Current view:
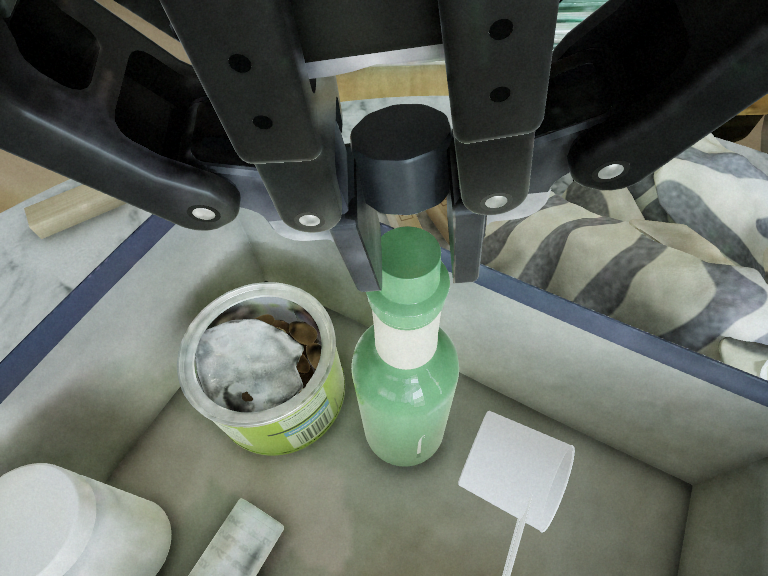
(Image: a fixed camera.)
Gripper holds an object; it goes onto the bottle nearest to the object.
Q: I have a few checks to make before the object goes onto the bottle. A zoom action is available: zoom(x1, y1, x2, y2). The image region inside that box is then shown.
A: zoom(310, 70, 550, 310)
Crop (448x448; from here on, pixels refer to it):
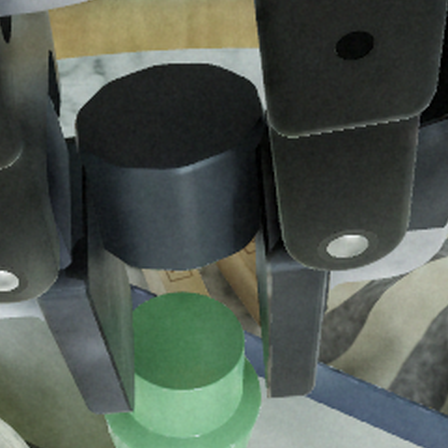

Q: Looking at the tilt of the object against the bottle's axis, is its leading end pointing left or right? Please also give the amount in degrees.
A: right, 7.0 degrees

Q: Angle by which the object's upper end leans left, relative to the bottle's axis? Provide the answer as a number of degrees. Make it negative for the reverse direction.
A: +7.0

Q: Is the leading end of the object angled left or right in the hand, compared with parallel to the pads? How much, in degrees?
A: right, 0.8 degrees

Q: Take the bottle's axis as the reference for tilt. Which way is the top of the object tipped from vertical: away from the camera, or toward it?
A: away

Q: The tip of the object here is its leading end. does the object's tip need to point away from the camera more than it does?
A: yes

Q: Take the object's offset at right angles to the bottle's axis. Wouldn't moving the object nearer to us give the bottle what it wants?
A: No

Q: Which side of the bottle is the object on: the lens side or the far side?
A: the lens side

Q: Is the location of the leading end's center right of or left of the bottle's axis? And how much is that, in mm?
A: left, 0.5 mm
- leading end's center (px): [180, 214]
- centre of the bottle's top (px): [182, 338]
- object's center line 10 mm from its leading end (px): [170, 148]
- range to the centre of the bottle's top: 14.2 cm
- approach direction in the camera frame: [0.03, 0.55, 0.84]
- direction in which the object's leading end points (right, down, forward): [0.15, 0.63, 0.76]
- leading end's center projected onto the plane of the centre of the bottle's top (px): [178, 356]
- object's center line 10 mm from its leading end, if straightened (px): [180, 153]
